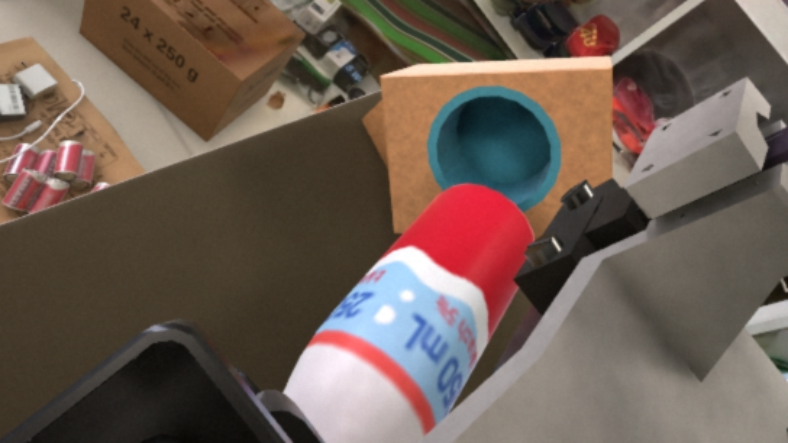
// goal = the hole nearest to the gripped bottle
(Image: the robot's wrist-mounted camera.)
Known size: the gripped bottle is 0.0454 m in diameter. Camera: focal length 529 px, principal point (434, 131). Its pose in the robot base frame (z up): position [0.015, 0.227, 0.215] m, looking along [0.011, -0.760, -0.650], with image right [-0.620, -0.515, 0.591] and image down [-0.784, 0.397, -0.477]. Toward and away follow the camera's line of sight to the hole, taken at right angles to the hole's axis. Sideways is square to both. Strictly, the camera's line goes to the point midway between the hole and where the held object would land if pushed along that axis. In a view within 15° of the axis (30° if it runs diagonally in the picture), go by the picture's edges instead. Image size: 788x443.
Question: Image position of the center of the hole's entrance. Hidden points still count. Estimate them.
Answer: (491, 153)
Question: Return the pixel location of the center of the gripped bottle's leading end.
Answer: (484, 227)
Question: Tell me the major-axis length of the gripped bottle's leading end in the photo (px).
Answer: 109 px
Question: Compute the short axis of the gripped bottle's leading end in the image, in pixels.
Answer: 75 px
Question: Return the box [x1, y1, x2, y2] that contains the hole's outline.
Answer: [436, 96, 550, 207]
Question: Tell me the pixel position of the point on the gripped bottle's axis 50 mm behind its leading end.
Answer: (422, 315)
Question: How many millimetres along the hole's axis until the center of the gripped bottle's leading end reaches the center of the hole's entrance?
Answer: 9.7 mm
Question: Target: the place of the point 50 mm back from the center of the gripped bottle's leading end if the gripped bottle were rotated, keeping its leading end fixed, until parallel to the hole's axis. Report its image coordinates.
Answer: (452, 288)
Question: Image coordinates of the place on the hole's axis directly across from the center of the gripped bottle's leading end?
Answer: (487, 159)
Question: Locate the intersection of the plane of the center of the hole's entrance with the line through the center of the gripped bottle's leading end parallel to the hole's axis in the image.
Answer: (489, 218)
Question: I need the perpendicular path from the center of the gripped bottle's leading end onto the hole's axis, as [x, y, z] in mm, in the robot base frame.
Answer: [21.7, -6.3, 17.8]
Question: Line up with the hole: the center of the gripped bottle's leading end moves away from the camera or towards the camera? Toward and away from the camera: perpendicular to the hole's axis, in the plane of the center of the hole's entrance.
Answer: Towards
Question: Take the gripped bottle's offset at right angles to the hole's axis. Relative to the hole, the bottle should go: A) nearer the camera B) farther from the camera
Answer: A
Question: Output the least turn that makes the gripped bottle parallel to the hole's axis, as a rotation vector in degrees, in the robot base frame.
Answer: [21, 1, -3]
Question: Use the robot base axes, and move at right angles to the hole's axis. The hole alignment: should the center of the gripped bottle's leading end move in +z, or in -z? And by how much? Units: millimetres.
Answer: +z, 17.8 mm
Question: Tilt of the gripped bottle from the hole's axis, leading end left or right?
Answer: Right
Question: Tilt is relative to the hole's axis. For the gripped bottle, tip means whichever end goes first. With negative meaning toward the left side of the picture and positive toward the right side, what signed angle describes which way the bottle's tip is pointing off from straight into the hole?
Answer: +4°
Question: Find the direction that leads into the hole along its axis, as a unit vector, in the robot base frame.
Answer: [0.00, -0.94, -0.33]
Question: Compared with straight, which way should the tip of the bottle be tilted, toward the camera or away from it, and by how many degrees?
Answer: Away from the camera, 21°
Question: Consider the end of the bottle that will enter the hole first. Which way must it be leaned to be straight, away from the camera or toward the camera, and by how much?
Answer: Away from the camera, 21°
